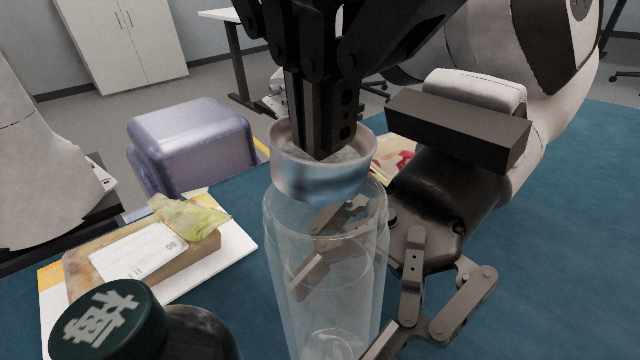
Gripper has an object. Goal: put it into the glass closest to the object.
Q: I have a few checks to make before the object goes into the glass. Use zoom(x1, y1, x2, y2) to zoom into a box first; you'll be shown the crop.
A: zoom(220, 100, 410, 290)
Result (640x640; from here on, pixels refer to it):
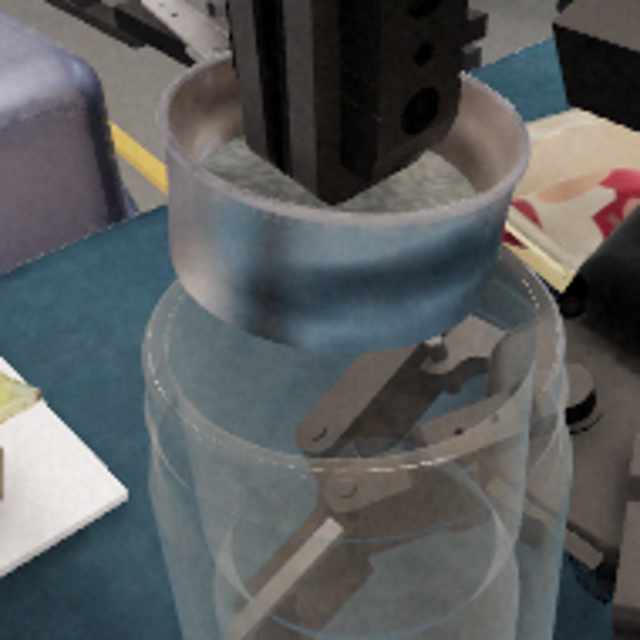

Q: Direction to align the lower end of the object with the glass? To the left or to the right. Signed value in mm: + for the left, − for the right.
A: -2.3

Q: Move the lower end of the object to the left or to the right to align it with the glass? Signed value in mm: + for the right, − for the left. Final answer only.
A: 2.3

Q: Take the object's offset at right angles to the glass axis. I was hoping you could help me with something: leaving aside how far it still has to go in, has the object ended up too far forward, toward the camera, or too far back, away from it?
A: back

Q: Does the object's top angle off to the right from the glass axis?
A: Yes

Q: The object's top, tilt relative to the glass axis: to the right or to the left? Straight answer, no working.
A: Right
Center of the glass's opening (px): (351, 321)
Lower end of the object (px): (331, 248)
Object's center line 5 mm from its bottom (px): (334, 220)
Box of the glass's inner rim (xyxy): [167, 220, 536, 456]
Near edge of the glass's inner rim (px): (360, 457)
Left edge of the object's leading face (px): (170, 239)
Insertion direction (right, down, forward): [0.05, 0.81, 0.59]
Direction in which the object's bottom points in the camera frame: [-0.09, 0.81, 0.58]
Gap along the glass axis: 7.8 mm
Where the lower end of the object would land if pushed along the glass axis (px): (334, 290)
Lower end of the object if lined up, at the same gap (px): (348, 278)
